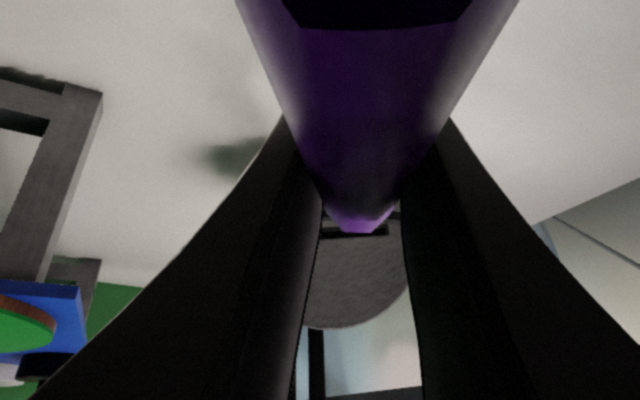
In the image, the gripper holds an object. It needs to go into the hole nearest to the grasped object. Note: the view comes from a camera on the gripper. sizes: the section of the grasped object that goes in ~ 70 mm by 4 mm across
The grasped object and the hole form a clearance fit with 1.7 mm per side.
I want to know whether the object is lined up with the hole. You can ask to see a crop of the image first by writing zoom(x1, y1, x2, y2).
zoom(170, 0, 550, 380)
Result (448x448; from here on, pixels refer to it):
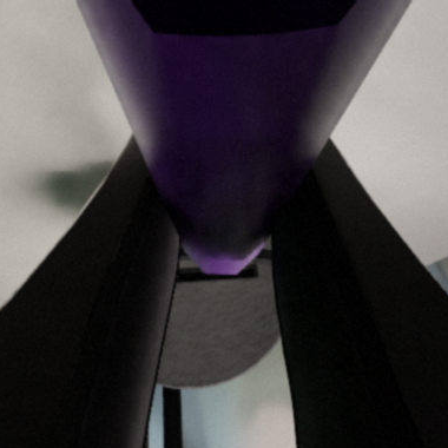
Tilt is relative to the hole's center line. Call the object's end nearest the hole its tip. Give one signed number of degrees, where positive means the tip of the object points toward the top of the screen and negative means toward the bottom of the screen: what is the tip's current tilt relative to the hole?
5
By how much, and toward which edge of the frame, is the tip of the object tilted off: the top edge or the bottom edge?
5° toward the top edge
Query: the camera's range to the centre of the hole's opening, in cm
22.8 cm
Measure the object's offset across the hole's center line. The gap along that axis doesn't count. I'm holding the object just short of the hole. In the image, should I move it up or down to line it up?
up
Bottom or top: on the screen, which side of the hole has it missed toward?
bottom
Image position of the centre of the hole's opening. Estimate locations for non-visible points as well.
(187, 274)
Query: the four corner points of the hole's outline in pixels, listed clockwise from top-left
(117, 272), (257, 263), (258, 277), (117, 286)
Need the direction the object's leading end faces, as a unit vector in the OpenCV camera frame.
[0.09, 0.20, 0.98]
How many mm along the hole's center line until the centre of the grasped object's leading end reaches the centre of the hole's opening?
Hard to tell when looking along the axis: about 0 to 9 mm. A side view would help.
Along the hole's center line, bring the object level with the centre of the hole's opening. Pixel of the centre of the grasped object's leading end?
(218, 276)
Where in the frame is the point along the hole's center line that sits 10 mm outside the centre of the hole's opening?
(186, 270)
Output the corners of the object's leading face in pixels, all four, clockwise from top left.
(151, 269), (287, 274), (287, 282), (151, 276)
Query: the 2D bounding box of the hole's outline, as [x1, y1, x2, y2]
[117, 263, 258, 286]
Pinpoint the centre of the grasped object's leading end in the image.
(218, 275)
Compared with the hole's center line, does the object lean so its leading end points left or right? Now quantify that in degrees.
1 deg right
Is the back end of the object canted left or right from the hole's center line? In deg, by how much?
1 deg left
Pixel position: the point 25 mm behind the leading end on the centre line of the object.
(219, 269)
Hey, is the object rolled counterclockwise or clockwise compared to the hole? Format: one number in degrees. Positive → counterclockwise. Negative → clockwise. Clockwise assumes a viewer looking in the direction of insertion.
-6
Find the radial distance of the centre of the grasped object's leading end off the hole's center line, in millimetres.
16.4
